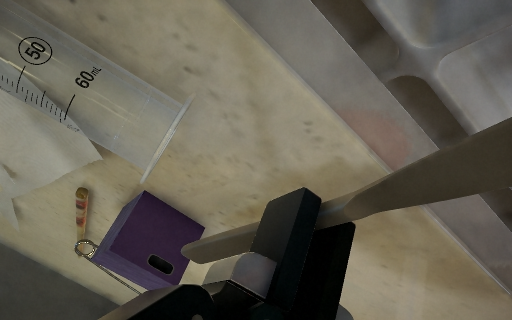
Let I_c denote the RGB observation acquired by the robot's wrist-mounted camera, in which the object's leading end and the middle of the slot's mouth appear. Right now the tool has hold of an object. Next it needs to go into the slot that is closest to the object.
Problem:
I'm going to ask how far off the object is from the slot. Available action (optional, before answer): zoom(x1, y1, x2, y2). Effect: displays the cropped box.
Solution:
zoom(120, 190, 250, 320)
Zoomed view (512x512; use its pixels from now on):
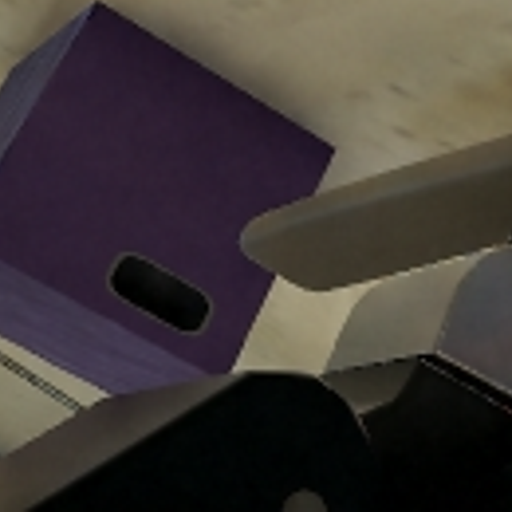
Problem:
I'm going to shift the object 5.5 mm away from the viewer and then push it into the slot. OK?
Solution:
Not yet. That move goes the wrong way. Move the object 5.5 mm toward the viewer. Then slide it straight in.
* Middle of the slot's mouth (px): x=160, y=294
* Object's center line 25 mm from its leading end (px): x=361, y=233
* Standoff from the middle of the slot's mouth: 30.7 mm
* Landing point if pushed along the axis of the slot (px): x=195, y=282
